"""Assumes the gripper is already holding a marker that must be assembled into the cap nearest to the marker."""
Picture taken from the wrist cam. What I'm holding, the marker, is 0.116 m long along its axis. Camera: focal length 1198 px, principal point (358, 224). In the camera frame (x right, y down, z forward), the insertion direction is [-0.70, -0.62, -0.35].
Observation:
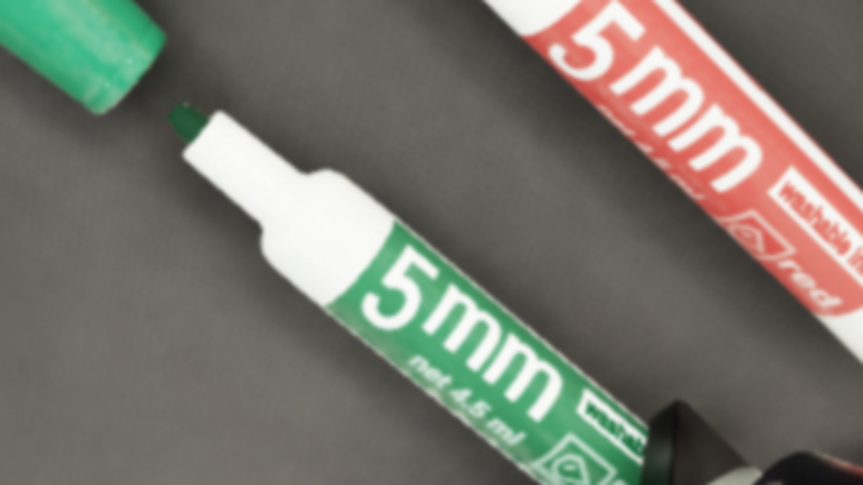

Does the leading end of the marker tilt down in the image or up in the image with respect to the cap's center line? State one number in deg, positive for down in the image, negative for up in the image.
1.4
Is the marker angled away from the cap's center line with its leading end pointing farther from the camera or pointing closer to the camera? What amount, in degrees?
Farther, 9.1°
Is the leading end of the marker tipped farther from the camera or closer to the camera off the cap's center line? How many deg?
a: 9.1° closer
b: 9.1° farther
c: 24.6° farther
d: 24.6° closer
b
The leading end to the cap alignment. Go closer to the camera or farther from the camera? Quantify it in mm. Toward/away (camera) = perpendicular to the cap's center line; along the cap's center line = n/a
Hard to tell from this view: probably between 3.0 mm closer and 9.0 mm farther. A closer look or another angle would help.
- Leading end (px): (172, 110)
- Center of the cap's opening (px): (132, 75)
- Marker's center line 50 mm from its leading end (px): (429, 320)
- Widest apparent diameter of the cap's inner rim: 93 px
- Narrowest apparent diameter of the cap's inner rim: 13 px
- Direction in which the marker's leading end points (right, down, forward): [-0.76, -0.63, -0.19]
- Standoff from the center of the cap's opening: 7.1 mm
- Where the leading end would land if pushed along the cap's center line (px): (135, 77)
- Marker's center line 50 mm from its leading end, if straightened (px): (410, 314)
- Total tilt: 9.3°
